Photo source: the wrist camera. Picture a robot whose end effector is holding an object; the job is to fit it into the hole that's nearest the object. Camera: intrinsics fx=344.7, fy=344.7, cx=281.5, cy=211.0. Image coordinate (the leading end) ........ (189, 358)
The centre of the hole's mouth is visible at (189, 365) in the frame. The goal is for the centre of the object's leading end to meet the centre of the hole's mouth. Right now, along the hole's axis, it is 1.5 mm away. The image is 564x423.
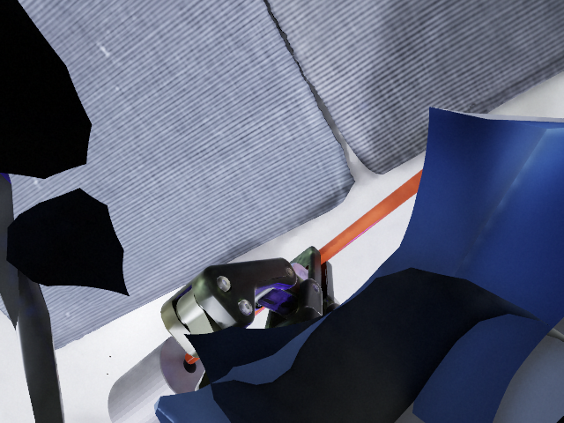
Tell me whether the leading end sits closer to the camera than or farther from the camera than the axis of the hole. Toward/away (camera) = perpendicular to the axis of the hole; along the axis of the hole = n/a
Farther
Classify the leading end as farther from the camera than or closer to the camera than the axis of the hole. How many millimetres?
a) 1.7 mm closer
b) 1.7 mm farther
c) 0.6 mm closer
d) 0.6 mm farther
b
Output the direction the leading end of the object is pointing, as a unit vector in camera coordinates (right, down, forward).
[-0.73, 0.62, 0.29]
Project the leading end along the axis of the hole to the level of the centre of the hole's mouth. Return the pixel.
(188, 359)
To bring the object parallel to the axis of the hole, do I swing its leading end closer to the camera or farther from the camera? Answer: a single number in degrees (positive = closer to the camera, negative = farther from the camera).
0
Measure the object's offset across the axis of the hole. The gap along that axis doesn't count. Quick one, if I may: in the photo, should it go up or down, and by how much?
Down, 3.9 mm
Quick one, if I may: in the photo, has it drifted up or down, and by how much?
Up, 3.9 mm
